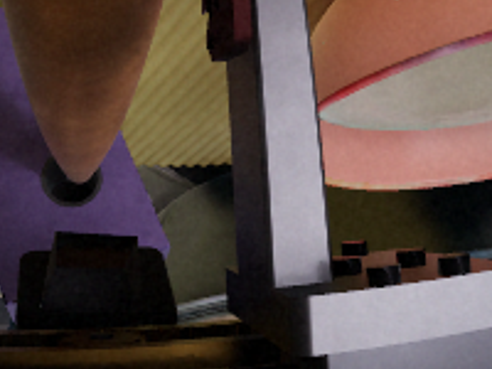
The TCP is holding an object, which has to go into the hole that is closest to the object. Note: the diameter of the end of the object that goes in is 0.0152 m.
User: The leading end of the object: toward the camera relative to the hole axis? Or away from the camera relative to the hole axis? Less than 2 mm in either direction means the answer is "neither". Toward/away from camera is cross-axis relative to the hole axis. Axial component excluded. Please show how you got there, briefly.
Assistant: Leading end at (78, 171), hole at (71, 178)
Gap along the axis ≈ 9.6 mm
Pushed straight in, it lands at (78, 180)
Its miss has a component of 2.8 px toward the camera
Scale that way ≈ 2.93 px/mm
Offset = 2.8 / 2.93 = 1.0 mm
=> neither
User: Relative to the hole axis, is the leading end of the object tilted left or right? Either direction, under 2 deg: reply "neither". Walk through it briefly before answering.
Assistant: Leading end at (78, 171)
50 mm back along its center line: (79, 124)
If it were straight, that would be at (78, 110)
The difference has a component of 1.2 px right
At about 3.9 px/mm, that's 1.2 / 3.9 = 0.3 mm
Its rear end leans asin(0.3 / 50) = 0° that way
=> neither
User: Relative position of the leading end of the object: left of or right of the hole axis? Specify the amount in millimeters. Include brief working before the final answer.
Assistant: Leading end at (78, 171), hole at (71, 178)
Gap along the axis ≈ 9.6 mm
Pushed straight in, it lands at (78, 180)
Its miss has a component of 7.3 px right
Scale that way ≈ 3.13 px/mm
Offset = 7.3 / 3.13 = 2.3 mm
=> 2.3 mm right
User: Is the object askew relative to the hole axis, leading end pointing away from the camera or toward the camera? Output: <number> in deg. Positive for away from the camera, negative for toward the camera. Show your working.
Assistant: Leading end at (78, 171)
50 mm back along its center line: (79, 124)
If it were straight, that would be at (78, 110)
The difference has a component of 13.9 px toward the camera
At about 3.58 px/mm, that's 13.9 / 3.58 = 3.9 mm
Its rear end leans asin(3.9 / 50) = 4° that way, so its leading end points away from the camera
=> 4
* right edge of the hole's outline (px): (97, 177)
